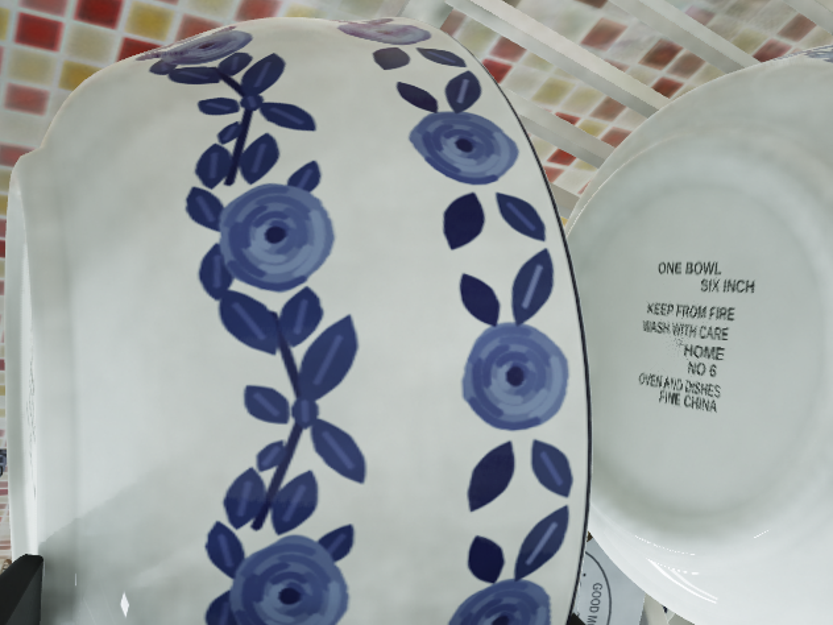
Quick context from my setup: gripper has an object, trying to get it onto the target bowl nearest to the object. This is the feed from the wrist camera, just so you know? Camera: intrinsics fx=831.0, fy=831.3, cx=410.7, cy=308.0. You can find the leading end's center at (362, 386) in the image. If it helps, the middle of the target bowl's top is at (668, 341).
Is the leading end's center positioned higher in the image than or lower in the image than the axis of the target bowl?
lower

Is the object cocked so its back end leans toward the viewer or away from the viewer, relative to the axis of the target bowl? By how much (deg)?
1 degree away

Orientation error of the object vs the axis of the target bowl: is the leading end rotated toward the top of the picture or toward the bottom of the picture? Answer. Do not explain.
up

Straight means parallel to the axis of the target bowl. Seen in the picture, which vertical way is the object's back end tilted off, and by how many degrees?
Down, 6°

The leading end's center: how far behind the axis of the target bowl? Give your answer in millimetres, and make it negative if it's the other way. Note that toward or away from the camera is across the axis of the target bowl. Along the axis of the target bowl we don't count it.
36

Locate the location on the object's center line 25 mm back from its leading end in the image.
(251, 393)

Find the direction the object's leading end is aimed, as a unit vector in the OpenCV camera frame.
[0.88, -0.02, 0.48]

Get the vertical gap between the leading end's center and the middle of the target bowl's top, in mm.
55

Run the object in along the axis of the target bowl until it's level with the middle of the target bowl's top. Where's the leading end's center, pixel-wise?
(556, 394)

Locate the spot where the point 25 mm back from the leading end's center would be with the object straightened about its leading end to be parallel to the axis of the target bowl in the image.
(252, 381)

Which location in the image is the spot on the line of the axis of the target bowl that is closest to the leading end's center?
(454, 322)
